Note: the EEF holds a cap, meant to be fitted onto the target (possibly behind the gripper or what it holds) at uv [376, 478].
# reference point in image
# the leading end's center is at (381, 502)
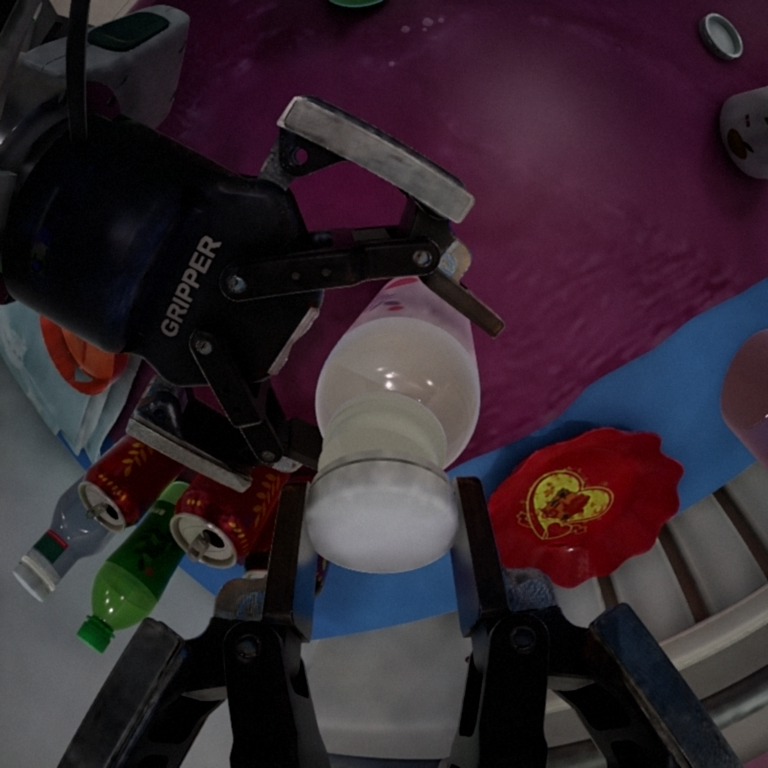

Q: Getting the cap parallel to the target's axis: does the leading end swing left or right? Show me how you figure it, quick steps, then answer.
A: Leading end at (381, 502)
10 mm back along its center line: (381, 532)
If it were straight, that would be at (375, 529)
The difference has a component of 6.2 px right
At about 4.02 px/mm, that's 6.2 / 4.02 = 1.5 mm
Its tail end leans asin(1.5 / 10) = 9° that way, so its leading end points left
Answer: right
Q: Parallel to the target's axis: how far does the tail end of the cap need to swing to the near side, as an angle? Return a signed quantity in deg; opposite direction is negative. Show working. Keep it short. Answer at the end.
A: If it were straight, the cap would be seen about 44° from end-on
It's seen about 50° from end-on
Its tail end leans 50 - 44 = 6° to the far side, so its leading end points to the near side
Answer: 6
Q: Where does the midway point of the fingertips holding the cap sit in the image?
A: (381, 495)
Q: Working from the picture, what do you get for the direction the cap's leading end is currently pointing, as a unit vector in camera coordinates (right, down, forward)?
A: [0.01, -0.54, 0.84]
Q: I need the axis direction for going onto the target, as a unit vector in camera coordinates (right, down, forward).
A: [0.14, -0.42, 0.89]
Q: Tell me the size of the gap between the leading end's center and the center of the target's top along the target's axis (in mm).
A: 9.8 mm
